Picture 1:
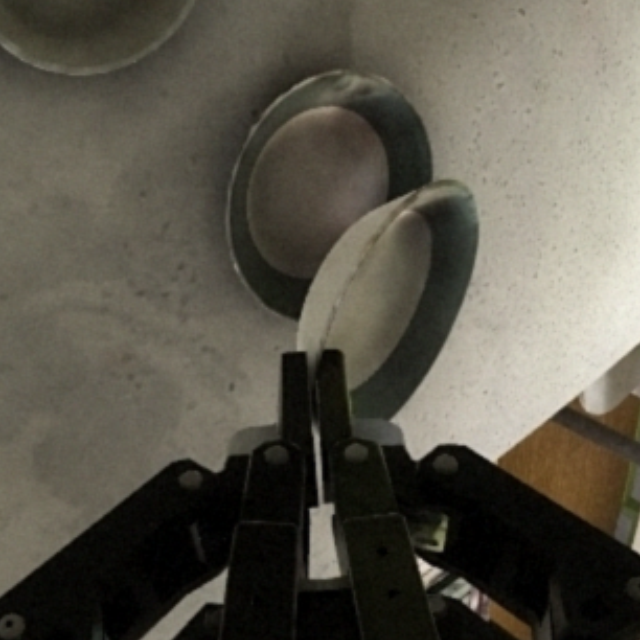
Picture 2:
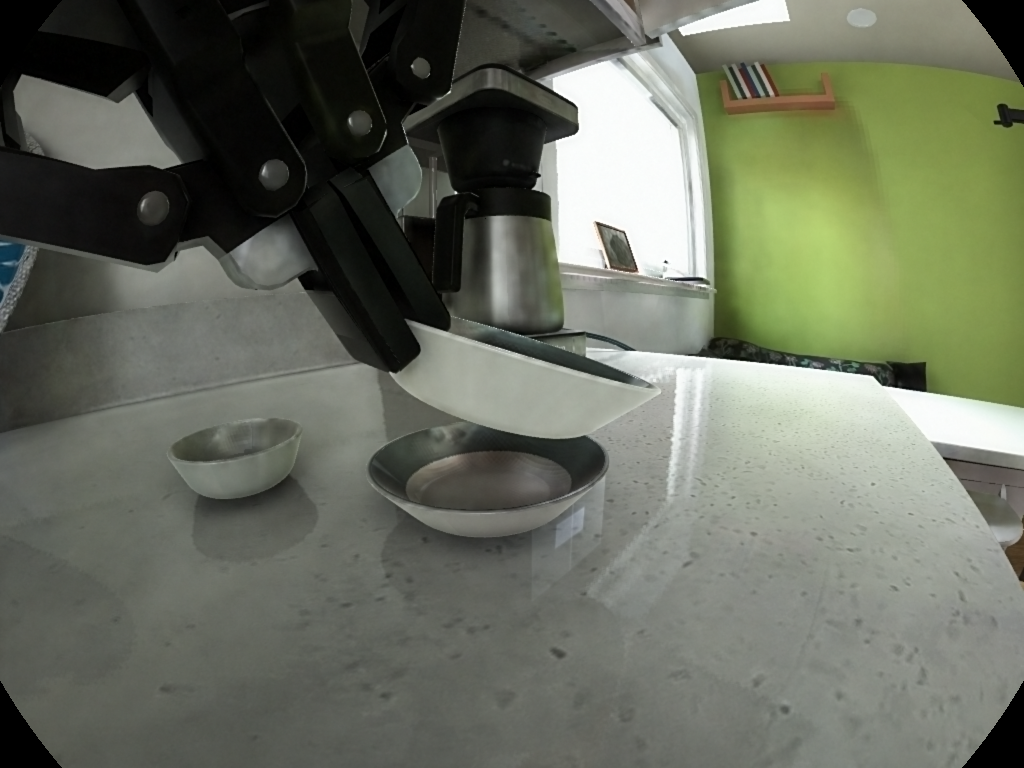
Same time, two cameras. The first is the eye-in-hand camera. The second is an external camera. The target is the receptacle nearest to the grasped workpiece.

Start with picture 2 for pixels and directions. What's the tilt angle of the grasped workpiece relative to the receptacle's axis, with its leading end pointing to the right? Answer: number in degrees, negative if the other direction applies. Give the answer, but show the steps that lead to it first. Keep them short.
Leading end at (489, 404)
20 mm back along its center line: (509, 338)
If it were straight, that would be at (487, 335)
The difference has a component of 22.1 px to the right
At about 3.53 px/mm, that's 22.1 / 3.53 = 6.3 mm
Its back end leans asin(6.3 / 20) = 18° that way, so its leading end points to the left
Final answer: -18
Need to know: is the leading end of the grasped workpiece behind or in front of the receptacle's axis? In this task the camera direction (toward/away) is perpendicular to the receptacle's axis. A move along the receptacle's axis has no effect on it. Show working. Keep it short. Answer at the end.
Picture 2: leading end at (489, 404), receptacle at (487, 454)
Picture 1: leading end at (353, 293), receptacle at (341, 199)
Let g be the gap along the axis, d the offset away from picture 2's camera, and s the offset to the right in picture 2
s ≈ 1.5 mm
In picture 2 it looks 14.4 mm out along the axis: 0.93 g + 0.36 d = 14.4
In picture 1 it looks 26.9 mm across the axis (down is positive): -0.97 d + 0.24 s = 26.9
Solving: g = 26.1 mm, d = -27.4 mm
Final answer: In front
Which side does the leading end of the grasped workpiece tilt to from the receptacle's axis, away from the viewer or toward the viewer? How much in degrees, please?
Toward, 1°
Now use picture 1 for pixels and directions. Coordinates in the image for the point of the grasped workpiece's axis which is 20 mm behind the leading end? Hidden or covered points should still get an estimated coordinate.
(406, 319)
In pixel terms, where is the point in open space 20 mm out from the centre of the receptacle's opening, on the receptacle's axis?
(379, 212)
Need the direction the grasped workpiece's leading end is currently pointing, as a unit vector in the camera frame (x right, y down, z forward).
[-0.81, -0.39, 0.43]
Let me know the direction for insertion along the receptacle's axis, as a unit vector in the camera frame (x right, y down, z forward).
[-0.66, -0.30, 0.69]
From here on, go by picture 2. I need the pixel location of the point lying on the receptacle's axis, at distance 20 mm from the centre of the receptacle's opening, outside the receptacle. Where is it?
(485, 401)
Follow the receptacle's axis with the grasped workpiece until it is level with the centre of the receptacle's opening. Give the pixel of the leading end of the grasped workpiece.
(492, 485)
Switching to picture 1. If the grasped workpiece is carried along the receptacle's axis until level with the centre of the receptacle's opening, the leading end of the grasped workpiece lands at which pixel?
(305, 270)
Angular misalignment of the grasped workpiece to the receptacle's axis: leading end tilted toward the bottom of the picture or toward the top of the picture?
Up
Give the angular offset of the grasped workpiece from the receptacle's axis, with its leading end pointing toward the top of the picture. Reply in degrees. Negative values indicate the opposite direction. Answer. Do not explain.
+2
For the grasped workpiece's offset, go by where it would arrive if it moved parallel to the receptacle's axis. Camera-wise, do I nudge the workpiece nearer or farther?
farther
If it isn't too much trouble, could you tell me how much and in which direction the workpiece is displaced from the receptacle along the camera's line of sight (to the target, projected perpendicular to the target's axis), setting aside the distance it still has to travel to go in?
2.8 mm toward the camera
